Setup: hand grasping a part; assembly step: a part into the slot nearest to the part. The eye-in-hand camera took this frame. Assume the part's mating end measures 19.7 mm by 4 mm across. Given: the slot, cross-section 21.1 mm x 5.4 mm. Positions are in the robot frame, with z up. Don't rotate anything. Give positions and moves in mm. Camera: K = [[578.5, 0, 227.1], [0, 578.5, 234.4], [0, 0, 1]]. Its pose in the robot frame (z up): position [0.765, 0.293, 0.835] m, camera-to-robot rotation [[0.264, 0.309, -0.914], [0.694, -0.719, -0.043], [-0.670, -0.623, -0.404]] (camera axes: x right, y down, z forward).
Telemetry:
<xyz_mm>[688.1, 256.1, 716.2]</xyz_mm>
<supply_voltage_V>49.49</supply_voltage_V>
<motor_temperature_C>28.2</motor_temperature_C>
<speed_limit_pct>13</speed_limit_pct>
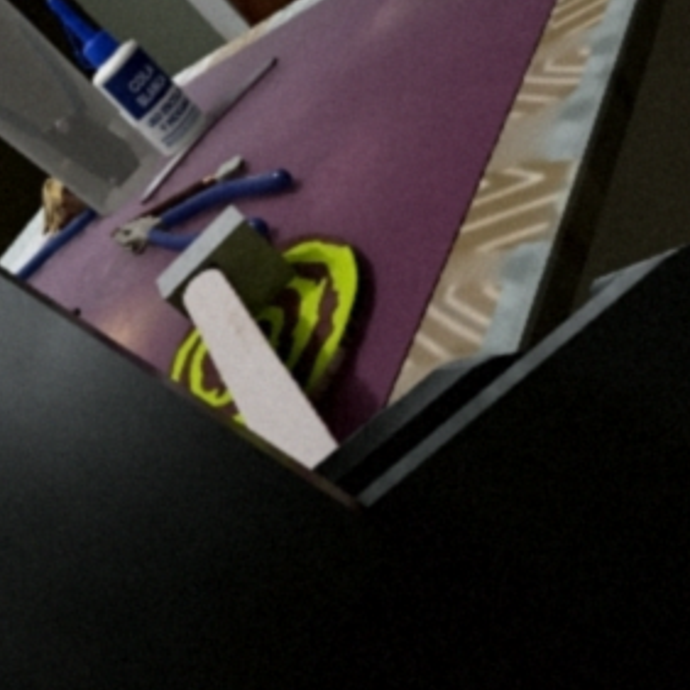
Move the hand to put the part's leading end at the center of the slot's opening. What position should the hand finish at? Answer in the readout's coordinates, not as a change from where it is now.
[685.8, 255.6, 713.9]

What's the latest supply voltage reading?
49.49 V
